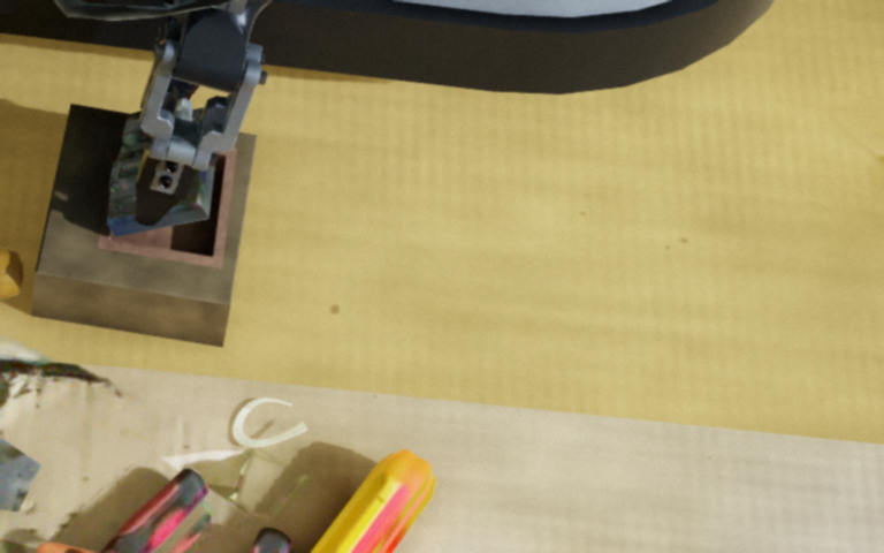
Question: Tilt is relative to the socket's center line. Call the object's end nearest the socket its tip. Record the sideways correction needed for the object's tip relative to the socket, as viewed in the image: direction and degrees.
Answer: Left, 31°

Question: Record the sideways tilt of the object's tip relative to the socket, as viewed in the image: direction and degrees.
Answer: Right, 31°
